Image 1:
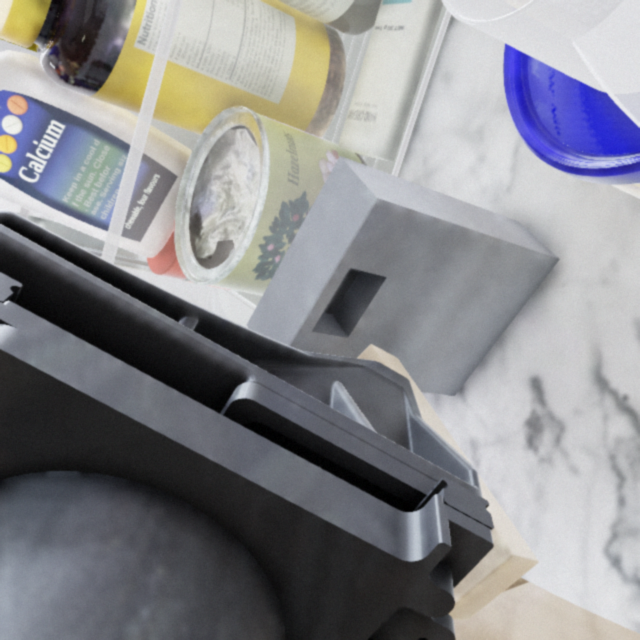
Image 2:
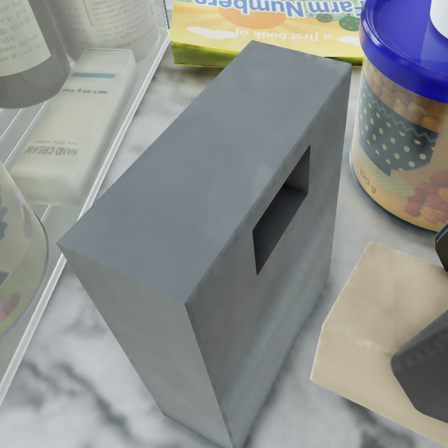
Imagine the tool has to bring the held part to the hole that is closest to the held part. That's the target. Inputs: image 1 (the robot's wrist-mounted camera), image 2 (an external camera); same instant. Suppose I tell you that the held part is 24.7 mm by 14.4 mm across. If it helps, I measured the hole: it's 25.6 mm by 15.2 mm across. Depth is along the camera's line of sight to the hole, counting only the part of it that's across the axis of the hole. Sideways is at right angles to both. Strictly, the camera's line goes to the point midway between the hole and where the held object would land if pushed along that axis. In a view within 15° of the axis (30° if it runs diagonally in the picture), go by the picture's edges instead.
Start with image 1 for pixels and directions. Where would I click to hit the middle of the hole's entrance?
[348, 304]
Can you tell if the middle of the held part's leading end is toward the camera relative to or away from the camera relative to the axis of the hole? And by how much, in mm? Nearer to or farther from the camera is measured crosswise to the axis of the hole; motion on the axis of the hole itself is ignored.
away, 10.3 mm
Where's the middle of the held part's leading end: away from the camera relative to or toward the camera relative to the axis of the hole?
away
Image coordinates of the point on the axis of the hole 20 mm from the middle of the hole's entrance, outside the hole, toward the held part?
[376, 345]
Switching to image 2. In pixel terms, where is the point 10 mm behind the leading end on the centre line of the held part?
[394, 328]
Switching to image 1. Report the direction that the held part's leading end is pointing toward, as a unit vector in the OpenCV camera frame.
[-0.39, -0.63, 0.68]
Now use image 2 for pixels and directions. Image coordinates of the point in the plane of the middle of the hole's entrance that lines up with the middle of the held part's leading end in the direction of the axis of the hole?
[251, 268]
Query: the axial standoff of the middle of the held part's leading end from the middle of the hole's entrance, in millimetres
18.5 mm
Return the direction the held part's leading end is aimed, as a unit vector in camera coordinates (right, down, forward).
[-0.88, -0.33, 0.33]
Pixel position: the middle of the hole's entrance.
[283, 209]
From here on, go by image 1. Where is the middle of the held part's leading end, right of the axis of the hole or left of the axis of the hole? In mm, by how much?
left, 10.4 mm
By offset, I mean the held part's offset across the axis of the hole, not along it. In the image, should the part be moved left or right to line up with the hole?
Right
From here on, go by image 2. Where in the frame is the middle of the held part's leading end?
[340, 306]
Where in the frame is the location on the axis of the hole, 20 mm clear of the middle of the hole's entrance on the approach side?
[377, 243]
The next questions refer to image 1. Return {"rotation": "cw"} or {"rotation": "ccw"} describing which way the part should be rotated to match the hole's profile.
{"rotation": "ccw"}
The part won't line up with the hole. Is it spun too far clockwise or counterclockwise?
It's spun 15° too far clockwise.
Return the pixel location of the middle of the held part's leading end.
[357, 377]
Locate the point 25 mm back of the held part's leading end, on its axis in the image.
[393, 436]
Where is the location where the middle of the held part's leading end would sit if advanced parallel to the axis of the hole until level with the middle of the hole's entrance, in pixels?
[333, 339]
